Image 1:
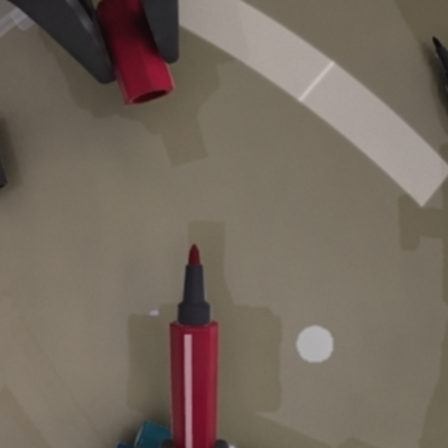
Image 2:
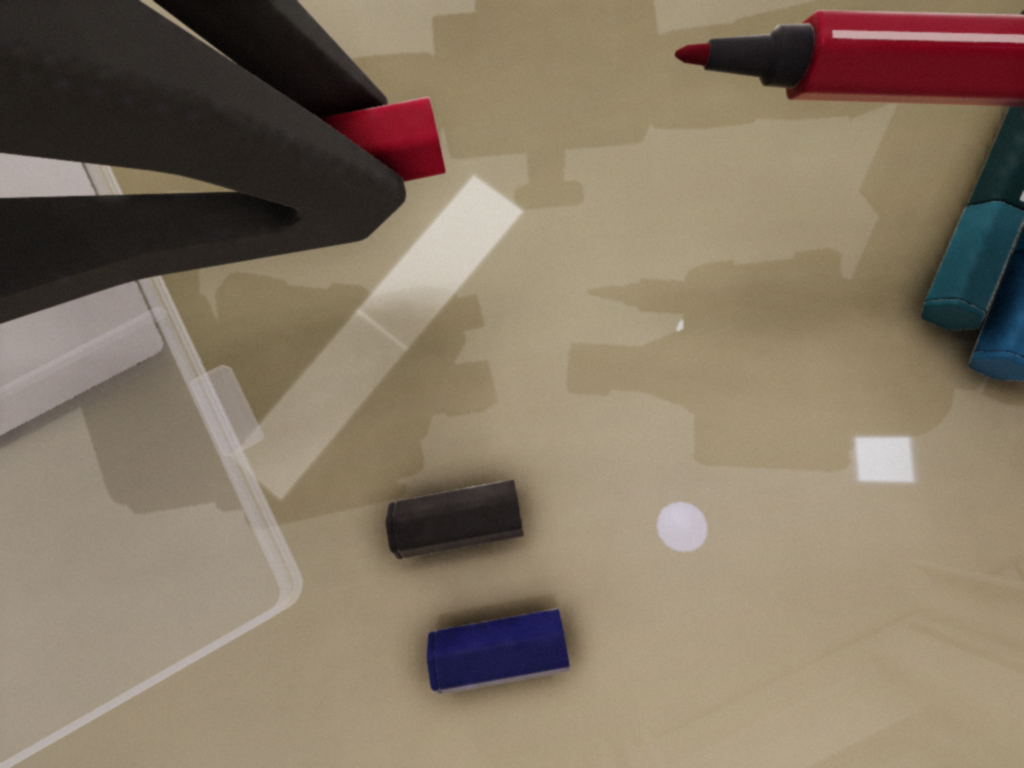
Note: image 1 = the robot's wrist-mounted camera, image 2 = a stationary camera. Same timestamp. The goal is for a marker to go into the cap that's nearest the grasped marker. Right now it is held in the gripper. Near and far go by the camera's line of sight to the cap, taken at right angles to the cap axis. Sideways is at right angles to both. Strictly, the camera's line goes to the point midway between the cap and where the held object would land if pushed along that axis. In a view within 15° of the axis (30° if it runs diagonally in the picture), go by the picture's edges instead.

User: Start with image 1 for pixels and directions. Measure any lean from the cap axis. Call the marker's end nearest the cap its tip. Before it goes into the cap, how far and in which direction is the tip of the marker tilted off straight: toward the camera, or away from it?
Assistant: 2° away from the camera

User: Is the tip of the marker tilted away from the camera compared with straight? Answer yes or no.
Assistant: yes

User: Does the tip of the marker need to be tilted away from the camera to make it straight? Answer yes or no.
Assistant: no

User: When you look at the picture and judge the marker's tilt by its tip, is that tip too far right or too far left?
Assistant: The tip is too far right.

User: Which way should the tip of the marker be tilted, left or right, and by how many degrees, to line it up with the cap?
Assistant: Left, 17 degrees

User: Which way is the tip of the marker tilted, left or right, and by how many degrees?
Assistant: Right, 17 degrees

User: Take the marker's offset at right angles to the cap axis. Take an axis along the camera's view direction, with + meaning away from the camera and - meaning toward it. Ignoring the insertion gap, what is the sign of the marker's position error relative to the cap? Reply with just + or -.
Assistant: -

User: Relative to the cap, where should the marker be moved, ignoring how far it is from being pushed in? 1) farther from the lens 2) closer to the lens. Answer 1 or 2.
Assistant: 1
